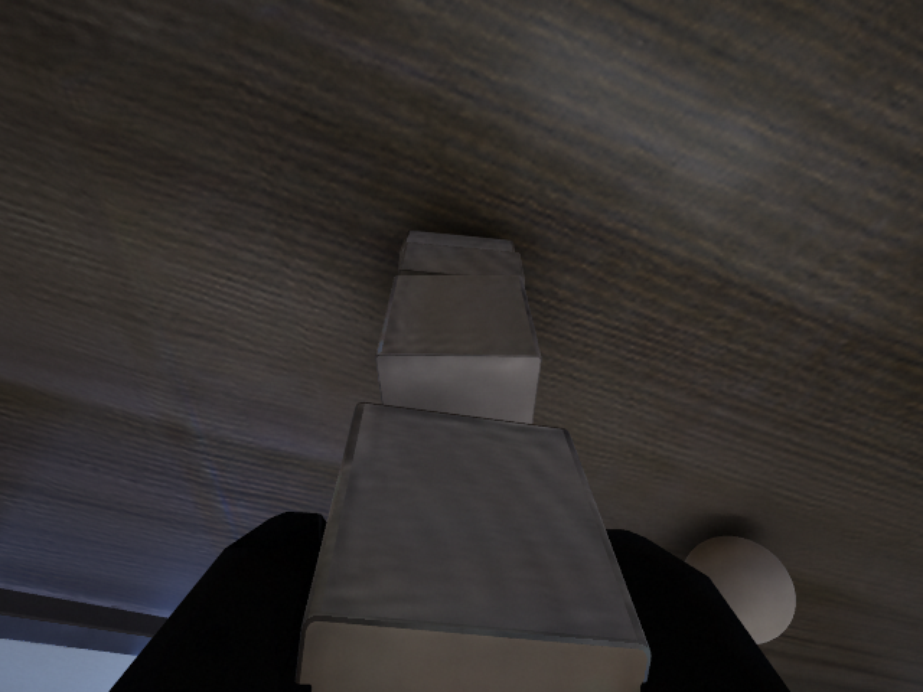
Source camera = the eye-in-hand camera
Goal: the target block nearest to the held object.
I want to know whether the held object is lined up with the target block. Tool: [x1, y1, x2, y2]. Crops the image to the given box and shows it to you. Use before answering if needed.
[120, 152, 660, 692]
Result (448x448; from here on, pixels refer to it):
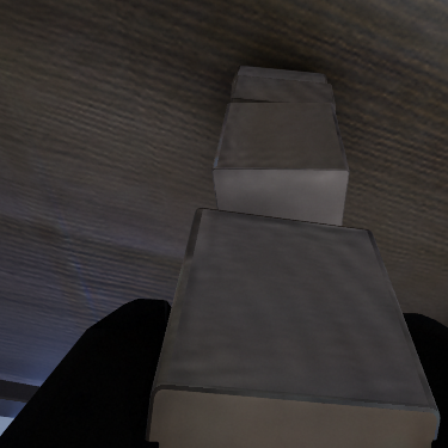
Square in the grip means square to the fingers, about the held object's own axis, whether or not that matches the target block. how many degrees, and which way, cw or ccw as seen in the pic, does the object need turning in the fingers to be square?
4° ccw
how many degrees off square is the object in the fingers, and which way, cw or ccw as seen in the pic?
4° cw
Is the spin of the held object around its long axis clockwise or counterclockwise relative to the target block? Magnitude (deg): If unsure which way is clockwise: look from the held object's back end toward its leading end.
7° clockwise
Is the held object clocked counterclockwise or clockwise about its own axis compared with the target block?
Clockwise
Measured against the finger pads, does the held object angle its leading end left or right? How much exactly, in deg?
0°
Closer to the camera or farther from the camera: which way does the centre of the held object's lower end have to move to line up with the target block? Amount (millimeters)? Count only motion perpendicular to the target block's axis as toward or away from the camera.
6.3 mm farther
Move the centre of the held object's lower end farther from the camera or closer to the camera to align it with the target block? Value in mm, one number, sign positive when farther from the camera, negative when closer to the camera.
6.3
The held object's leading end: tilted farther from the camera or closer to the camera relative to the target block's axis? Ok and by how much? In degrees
11° farther
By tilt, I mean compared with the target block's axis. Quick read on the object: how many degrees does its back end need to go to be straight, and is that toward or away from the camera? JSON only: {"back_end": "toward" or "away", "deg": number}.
{"back_end": "away", "deg": 11}
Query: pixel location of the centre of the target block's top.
(280, 216)
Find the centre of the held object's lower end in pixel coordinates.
(275, 283)
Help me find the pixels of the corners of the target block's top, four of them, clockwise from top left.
(210, 168), (350, 169), (339, 257), (222, 255)
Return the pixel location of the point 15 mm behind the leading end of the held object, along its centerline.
(273, 353)
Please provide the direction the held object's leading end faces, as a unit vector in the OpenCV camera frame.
[0.01, -0.44, 0.90]
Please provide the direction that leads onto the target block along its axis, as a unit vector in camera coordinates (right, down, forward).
[0.02, -0.60, 0.80]
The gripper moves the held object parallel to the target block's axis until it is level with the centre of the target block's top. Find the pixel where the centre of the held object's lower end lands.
(279, 196)
